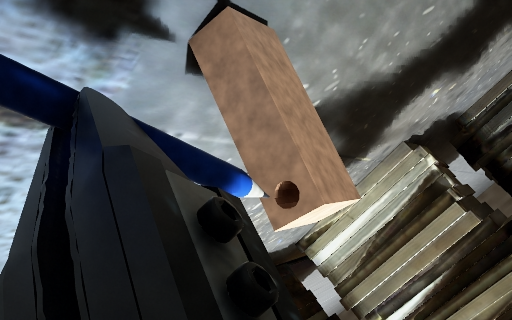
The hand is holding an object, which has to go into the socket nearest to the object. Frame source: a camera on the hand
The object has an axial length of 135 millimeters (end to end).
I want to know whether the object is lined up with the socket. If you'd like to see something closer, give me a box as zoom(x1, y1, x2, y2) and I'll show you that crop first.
zoom(200, 150, 320, 270)
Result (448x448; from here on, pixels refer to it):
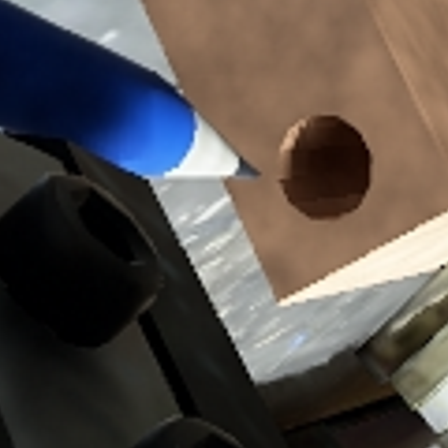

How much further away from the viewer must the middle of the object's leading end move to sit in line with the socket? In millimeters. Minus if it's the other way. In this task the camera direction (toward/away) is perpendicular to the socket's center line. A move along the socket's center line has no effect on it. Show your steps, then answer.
Leading end at [256, 175], socket at [324, 167]
Gap along the axis ≈ 10.6 mm
Pushed straight in, it lands at [322, 169]
Its miss has a component of 1.3 px away from the viewer
Scale that way ≈ 11.03 px/mm
Offset = 1.3 / 11.03 = 0.1 mm
=> -0.1

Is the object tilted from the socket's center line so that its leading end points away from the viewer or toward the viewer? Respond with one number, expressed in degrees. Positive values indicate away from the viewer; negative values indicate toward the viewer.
-4

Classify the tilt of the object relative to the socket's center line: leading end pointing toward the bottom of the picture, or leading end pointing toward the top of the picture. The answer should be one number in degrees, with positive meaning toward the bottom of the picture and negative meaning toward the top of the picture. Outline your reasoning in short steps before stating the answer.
Leading end at [256, 175]
20 mm back along its center line: [89, 102]
If it were straight, that would be at [104, 191]
The difference has a component of 90.2 px toward the top of the picture
At about 15.17 px/mm, that's 90.2 / 15.17 = 5.9 mm
Its tail end leans asin(5.9 / 20) = 17° that way, so its leading end points toward the bottom of the picture
=> 17

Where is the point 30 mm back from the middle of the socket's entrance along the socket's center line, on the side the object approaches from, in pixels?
[111, 189]

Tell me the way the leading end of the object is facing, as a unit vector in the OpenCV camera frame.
[0.58, 0.30, 0.76]

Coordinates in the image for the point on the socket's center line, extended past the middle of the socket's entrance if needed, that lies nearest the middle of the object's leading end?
[257, 174]
